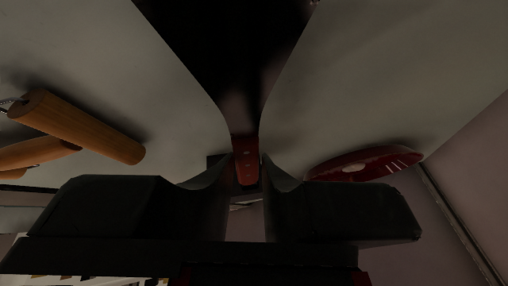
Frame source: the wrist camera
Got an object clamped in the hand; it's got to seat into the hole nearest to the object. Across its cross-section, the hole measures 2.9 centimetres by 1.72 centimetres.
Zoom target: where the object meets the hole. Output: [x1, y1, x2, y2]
[190, 130, 290, 230]
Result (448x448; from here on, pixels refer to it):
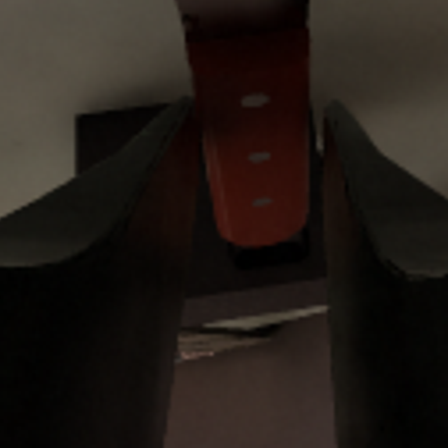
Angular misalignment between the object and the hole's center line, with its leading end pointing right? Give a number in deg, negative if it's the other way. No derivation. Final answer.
-1
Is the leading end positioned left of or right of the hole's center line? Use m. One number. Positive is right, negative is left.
-0.001
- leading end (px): (261, 221)
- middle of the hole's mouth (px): (268, 242)
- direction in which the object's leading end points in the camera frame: [-0.01, 0.49, 0.87]
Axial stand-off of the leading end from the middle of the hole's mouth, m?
Hard to tell from nearly end-on: about 0.031 to 0.059 m. A side view would settle it.
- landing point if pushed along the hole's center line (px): (265, 251)
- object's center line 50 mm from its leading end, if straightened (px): (255, 166)
